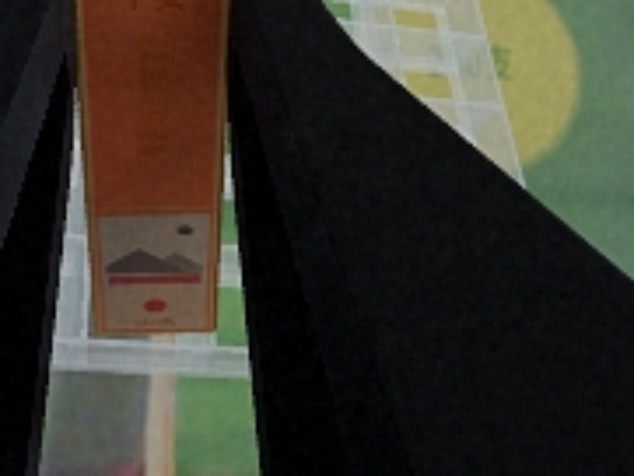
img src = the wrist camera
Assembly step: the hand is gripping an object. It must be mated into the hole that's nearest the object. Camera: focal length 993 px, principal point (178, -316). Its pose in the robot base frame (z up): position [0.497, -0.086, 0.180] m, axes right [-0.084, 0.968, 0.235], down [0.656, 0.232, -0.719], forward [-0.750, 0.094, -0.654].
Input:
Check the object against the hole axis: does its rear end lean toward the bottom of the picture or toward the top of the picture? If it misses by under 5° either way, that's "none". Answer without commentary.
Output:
up

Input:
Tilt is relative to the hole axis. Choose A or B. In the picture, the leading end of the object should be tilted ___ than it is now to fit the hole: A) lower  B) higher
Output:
B

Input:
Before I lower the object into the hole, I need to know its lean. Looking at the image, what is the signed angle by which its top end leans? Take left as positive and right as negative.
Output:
13°

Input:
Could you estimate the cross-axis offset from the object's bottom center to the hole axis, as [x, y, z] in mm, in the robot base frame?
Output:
[-2.1, 0.1, 0.0]

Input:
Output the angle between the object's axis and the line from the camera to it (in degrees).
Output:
28°

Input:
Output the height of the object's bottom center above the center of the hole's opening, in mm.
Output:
5.2 mm

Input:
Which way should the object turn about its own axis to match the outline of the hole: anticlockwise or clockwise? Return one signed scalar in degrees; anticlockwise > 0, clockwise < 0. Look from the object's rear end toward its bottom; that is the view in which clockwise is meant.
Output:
1

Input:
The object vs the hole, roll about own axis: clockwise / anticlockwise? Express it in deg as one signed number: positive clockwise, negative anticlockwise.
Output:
1

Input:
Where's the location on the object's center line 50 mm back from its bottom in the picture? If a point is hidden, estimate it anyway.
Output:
(152, 68)

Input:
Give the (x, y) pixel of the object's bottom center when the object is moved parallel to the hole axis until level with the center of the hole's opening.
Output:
(147, 306)

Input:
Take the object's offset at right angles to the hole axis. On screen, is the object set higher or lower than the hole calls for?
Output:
lower

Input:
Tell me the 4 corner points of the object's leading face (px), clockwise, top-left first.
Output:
(97, 258), (212, 255), (217, 335), (93, 338)

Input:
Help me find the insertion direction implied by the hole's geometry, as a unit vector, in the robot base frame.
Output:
[0.00, 0.00, -1.00]

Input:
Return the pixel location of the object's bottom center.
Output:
(155, 295)

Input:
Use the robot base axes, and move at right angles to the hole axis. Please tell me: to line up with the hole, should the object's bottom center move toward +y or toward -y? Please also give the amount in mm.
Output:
+y, 0.1 mm

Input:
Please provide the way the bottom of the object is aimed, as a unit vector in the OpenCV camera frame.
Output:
[-0.01, 0.86, 0.51]
